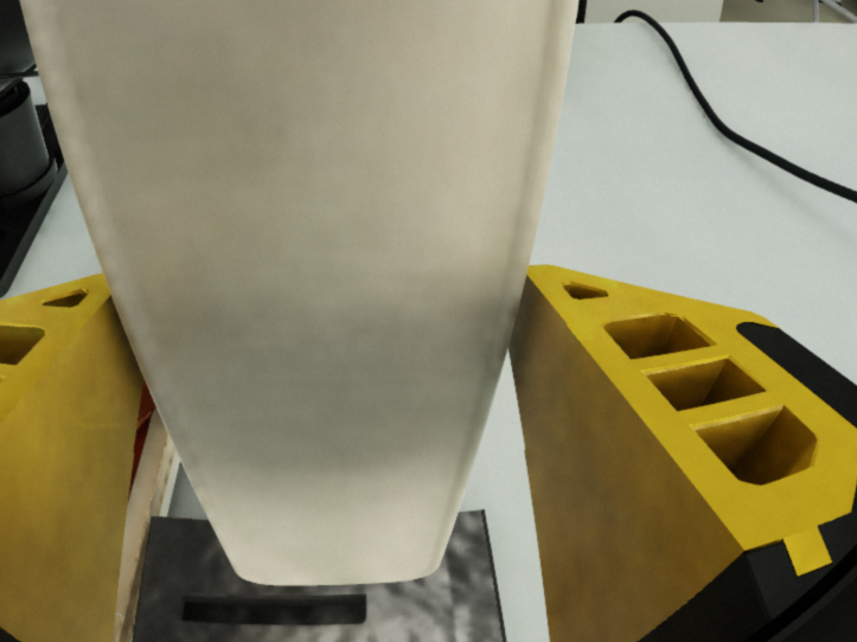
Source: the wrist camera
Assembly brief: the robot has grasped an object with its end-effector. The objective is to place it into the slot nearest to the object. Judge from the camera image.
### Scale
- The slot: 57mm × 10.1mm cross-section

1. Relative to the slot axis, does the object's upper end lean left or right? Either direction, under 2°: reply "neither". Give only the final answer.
neither

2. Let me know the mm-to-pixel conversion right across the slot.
3.4

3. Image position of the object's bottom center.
[337, 574]

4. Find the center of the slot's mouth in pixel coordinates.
[269, 609]

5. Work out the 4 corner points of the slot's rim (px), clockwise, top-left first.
[177, 590], [366, 593], [367, 623], [173, 619]

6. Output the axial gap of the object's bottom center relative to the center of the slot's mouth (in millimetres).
16.6 mm

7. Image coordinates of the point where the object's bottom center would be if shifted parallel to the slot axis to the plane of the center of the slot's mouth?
[338, 592]

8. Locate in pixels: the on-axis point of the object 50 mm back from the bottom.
[332, 511]

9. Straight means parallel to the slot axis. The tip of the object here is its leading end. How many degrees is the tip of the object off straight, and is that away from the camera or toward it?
3°, away from the camera

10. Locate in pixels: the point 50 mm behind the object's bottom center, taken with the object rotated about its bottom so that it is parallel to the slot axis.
[333, 499]

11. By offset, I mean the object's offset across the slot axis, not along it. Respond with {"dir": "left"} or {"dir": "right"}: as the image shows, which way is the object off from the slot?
{"dir": "right"}
